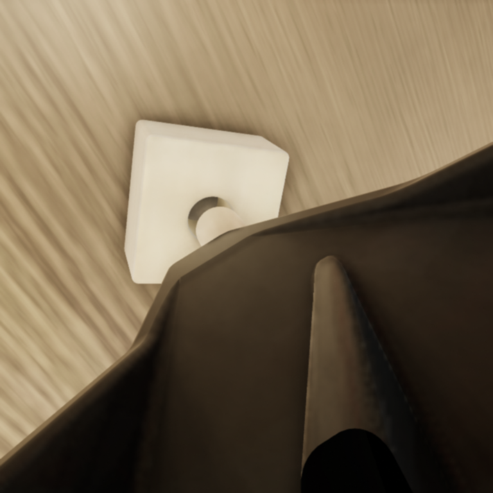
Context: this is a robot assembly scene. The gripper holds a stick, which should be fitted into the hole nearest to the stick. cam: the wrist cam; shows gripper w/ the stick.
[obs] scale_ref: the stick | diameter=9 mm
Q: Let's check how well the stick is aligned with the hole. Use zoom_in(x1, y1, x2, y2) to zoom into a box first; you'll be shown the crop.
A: zoom_in(160, 190, 260, 290)
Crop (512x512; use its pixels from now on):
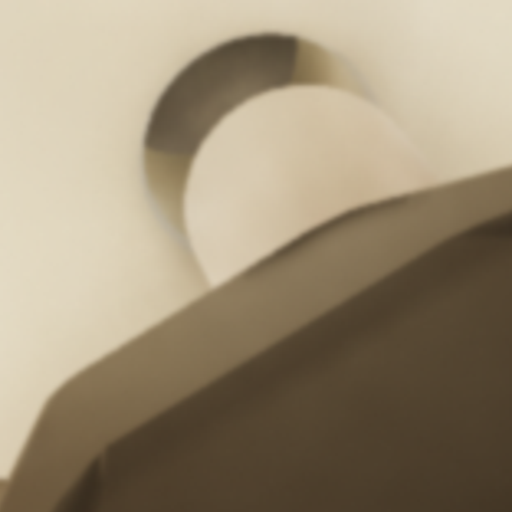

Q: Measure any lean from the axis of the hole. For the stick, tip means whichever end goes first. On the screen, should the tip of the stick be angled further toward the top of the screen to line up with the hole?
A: Yes

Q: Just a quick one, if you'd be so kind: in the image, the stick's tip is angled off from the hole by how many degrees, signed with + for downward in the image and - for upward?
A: +4.3°

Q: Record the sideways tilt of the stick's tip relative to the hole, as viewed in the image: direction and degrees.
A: Right, 3.1°

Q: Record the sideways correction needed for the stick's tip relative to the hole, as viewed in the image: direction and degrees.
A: Left, 3.1°

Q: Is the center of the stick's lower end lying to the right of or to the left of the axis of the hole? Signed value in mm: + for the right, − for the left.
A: 0.2

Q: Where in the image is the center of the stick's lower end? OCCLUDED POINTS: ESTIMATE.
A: (300, 197)

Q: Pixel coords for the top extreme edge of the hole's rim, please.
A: (262, 38)

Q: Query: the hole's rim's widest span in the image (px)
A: 242 px

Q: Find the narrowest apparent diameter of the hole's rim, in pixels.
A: 219 px

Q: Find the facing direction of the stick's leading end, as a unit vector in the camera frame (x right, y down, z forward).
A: [-0.24, -0.32, 0.92]

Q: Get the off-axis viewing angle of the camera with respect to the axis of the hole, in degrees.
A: 24.5°

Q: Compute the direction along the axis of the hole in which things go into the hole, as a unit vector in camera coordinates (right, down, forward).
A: [-0.30, -0.38, 0.88]

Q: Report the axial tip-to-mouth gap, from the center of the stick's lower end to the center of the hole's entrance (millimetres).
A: 4.5 mm

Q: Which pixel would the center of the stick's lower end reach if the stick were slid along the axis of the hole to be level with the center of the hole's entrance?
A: (271, 157)

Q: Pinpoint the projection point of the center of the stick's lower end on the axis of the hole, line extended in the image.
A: (294, 194)
